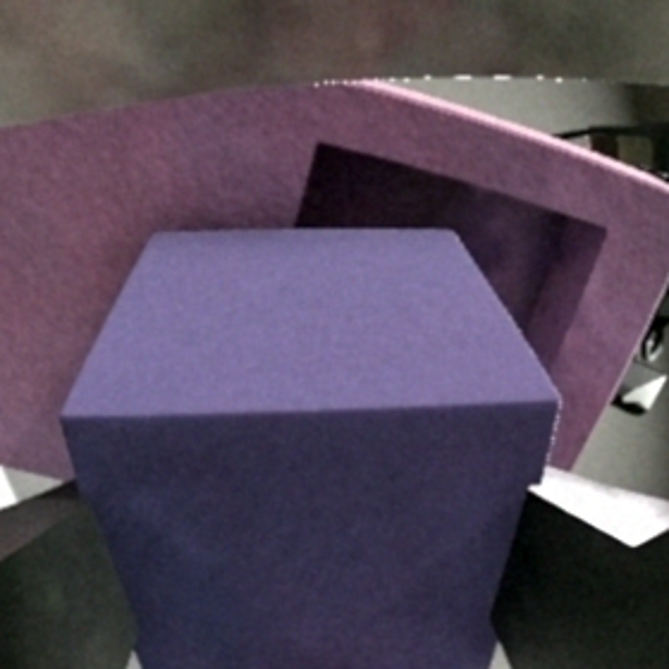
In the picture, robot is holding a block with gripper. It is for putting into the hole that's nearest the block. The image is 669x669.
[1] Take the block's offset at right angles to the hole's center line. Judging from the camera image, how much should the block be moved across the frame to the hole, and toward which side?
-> 26.3 mm toward the right
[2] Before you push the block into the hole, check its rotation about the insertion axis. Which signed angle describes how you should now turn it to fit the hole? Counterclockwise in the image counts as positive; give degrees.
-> -14°
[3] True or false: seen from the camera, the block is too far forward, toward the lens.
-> False
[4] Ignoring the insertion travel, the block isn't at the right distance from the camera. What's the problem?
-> It's too far from the camera.
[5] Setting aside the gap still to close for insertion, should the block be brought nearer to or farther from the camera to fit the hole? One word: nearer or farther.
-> nearer
